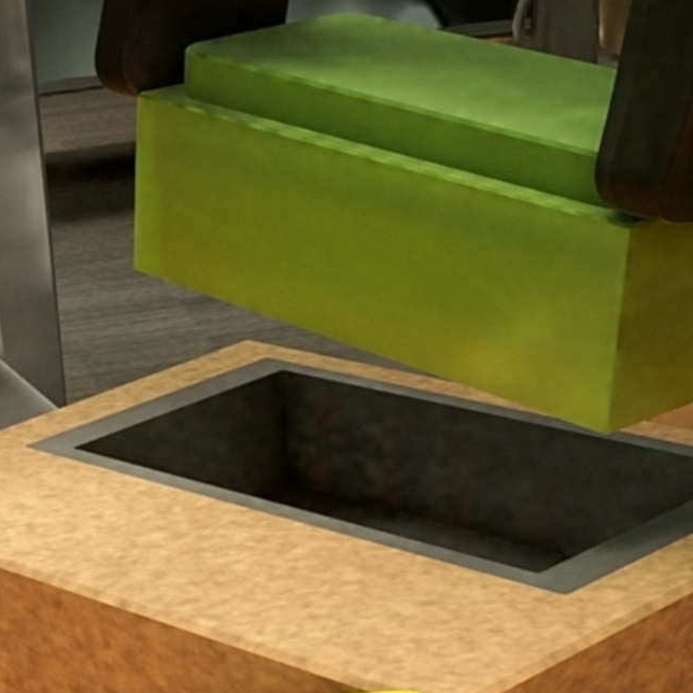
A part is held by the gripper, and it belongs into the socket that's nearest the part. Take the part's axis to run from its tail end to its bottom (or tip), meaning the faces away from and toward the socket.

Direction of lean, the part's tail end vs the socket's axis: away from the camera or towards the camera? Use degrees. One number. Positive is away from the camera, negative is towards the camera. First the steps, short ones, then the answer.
If it were straight, the part would be seen about 74° from end-on
It's seen about 71° from end-on
Its tail end leans 74 - 71 = 3° towards the camera, so its bottom points away from the camera
Answer: -3

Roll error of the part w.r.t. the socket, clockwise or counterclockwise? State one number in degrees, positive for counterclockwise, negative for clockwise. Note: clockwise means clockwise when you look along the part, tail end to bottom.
-1

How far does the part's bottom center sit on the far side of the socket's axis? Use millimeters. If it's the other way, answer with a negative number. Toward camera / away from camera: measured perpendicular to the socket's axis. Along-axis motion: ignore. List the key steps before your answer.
Bottom at (455, 311), socket at (393, 458)
Gap along the axis ≈ 16.1 mm
Pushed straight in, it lands at (461, 459)
Its miss has a component of 5.1 px towards the camera
Scale that way ≈ 3.17 px/mm
Offset = 5.1 / 3.17 = 1.6 mm
Answer: -1.6

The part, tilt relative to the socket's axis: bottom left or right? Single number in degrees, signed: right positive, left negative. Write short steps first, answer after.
Bottom at (455, 311)
20 mm back along its center line: (469, 118)
If it were straight, that would be at (447, 117)
The difference has a component of 21.6 px right
At about 10.28 px/mm, that's 21.6 / 10.28 = 2.1 mm
Its tail end leans asin(2.1 / 20) = 6° that way, so its bottom points left
Answer: -6
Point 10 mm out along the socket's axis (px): (389, 368)
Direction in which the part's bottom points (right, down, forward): [0.01, 0.90, 0.44]
